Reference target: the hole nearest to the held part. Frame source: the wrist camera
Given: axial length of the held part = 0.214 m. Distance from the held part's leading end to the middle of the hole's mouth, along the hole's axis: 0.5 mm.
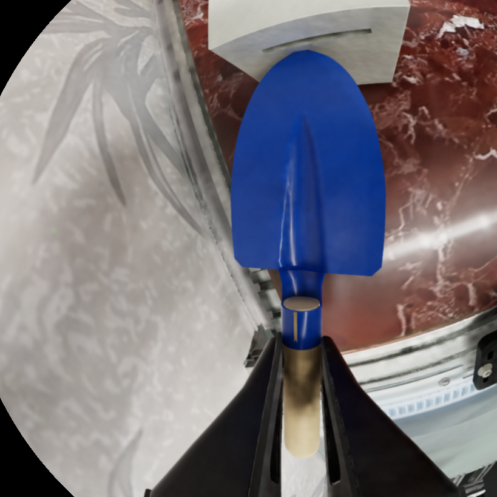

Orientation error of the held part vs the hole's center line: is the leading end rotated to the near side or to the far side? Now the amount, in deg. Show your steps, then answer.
If it were straight, the held part would be seen about 59° from end-on
It's seen about 53° from end-on
Its rear end leans 59 - 53 = 6° to the near side, so its leading end points to the far side
Final answer: Far side, 6°
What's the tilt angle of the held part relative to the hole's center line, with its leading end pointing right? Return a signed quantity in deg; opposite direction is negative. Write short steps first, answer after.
Leading end at (301, 51)
50 mm back along its center line: (301, 157)
If it were straight, that would be at (316, 158)
The difference has a component of 14.0 px left
At about 2.55 px/mm, that's 14.0 / 2.55 = 5.5 mm
Its rear end leans asin(5.5 / 50) = 6° that way, so its leading end points right
Final answer: 6
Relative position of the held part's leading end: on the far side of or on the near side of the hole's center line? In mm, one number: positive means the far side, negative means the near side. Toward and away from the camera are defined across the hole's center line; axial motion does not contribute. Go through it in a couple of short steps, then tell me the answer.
Leading end at (301, 51), hole at (314, 39)
Gap along the axis ≈ 0.5 mm
Pushed straight in, it lands at (301, 50)
Its miss has a component of 8.8 px to the far side
Scale that way ≈ 1.15 px/mm
Offset = 8.8 / 1.15 = 7.7 mm
Final answer: 7.7
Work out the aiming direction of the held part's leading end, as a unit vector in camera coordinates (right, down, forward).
[0.00, -0.98, -0.18]
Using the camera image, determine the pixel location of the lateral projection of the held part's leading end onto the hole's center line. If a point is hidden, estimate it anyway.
(315, 40)
